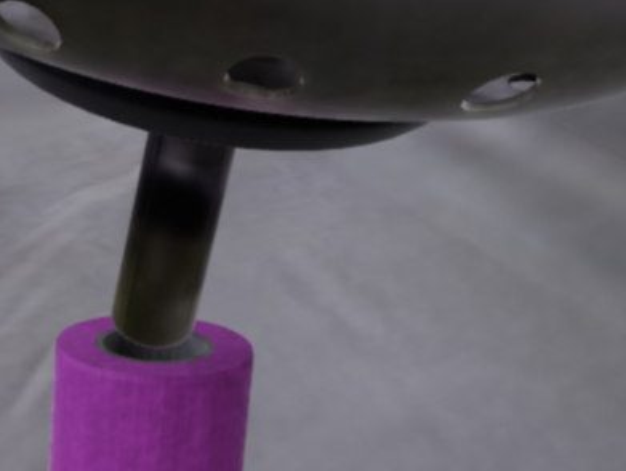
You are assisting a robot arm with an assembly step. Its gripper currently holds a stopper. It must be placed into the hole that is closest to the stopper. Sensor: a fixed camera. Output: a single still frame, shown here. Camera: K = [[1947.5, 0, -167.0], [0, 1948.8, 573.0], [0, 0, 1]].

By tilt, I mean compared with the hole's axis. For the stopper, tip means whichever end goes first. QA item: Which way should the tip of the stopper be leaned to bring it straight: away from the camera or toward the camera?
The tip should be leaned 12° toward the camera.
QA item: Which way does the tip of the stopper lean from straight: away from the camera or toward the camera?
The tip leans 12° away from the camera.
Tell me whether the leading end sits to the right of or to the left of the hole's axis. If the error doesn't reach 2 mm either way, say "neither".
neither
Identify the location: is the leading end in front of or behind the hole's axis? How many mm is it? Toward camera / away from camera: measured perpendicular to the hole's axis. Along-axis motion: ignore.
In front, 9 mm
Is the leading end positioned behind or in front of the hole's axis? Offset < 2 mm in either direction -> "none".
In front
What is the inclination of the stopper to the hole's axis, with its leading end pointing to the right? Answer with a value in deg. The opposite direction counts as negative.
-7
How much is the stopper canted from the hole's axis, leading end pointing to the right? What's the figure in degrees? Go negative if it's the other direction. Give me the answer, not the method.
-7
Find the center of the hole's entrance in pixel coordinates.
(154, 344)
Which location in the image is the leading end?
(149, 332)
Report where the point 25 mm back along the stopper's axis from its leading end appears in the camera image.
(213, 41)
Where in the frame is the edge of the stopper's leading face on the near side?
(147, 353)
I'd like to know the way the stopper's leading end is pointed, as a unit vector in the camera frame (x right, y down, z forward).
[-0.09, 0.78, 0.62]
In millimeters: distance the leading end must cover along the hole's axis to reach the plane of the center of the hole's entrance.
4 mm
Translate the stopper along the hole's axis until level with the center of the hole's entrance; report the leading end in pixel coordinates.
(146, 379)
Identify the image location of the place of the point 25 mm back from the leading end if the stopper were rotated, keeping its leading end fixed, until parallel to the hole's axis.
(172, 18)
